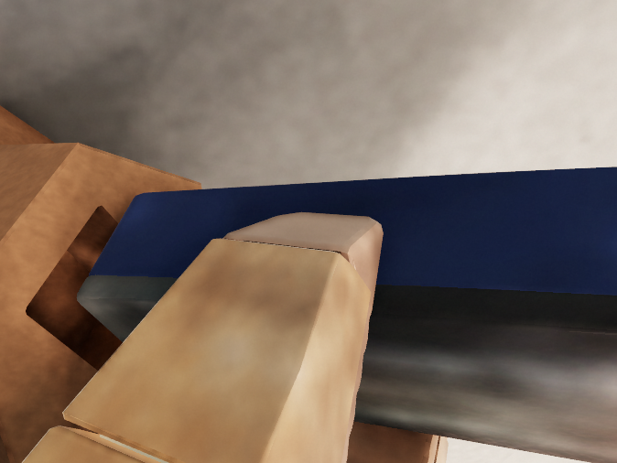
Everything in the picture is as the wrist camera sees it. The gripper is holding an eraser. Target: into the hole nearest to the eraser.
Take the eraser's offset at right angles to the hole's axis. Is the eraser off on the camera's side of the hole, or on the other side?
the other side
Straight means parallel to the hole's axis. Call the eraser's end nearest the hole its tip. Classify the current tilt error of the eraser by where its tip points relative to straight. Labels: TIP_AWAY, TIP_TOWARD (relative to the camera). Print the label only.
TIP_TOWARD
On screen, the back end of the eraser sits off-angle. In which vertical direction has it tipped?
Up
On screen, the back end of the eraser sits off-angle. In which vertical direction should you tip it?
Down
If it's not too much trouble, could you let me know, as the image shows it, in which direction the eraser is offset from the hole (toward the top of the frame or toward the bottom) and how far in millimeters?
Toward the top of the frame, 5.0 mm
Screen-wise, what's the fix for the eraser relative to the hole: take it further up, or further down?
Take it further down on the screen.
